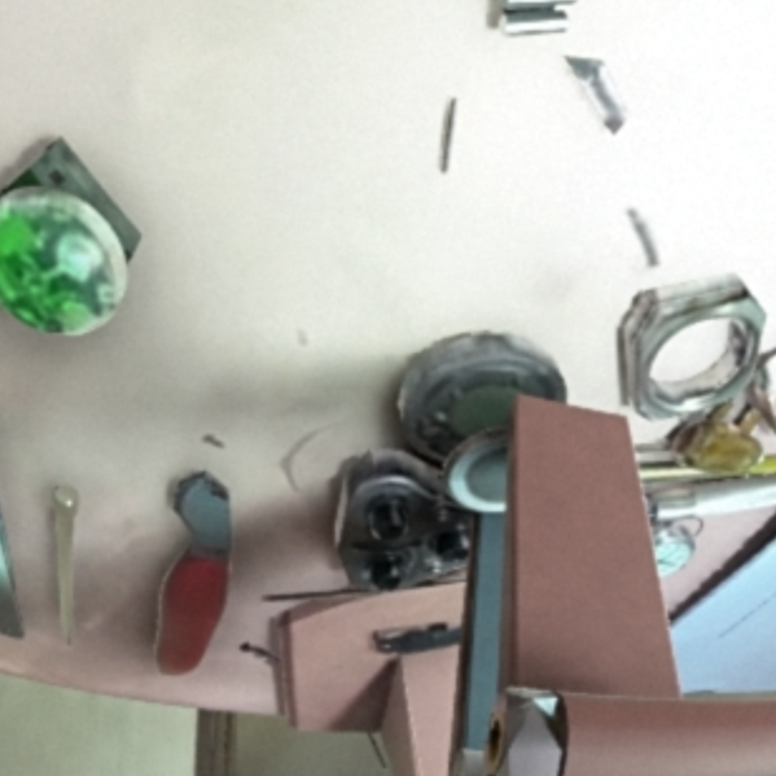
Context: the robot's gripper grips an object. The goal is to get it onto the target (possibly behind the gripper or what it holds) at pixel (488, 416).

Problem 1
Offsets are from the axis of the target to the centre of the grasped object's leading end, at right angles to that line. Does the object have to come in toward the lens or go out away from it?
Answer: in
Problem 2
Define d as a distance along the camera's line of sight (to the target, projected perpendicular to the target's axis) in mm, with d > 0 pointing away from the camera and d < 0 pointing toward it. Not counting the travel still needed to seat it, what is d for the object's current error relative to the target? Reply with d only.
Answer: 4
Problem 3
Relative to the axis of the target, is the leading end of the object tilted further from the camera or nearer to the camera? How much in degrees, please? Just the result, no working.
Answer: further, 1 deg
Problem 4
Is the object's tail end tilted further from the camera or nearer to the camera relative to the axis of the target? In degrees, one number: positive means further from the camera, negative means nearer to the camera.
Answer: -1
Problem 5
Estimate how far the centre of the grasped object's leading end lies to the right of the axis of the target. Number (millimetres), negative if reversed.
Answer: 0
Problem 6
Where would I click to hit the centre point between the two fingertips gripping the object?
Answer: (545, 484)
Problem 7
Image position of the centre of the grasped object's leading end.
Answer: (504, 464)
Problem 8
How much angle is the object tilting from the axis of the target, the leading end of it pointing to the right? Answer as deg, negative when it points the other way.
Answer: 2
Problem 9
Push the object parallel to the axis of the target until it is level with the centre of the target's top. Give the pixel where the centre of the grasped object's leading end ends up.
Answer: (493, 429)
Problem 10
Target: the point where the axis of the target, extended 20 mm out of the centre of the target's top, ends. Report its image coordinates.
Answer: (512, 497)
